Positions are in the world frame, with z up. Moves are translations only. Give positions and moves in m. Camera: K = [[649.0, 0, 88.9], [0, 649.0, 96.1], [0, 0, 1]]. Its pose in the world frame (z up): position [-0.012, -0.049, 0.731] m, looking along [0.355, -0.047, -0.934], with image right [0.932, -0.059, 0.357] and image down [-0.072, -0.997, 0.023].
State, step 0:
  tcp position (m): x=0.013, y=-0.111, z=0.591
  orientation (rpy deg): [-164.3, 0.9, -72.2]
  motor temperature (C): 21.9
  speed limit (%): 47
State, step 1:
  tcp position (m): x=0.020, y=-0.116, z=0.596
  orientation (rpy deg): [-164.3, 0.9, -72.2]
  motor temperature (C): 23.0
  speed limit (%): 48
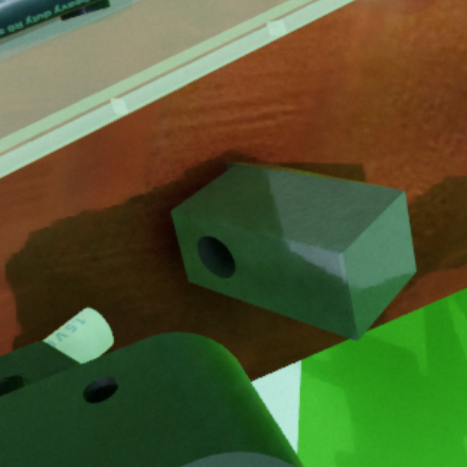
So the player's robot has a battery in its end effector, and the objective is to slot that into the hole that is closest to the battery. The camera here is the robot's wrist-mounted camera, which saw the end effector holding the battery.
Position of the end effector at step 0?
x=0.013, y=-0.111, z=0.591
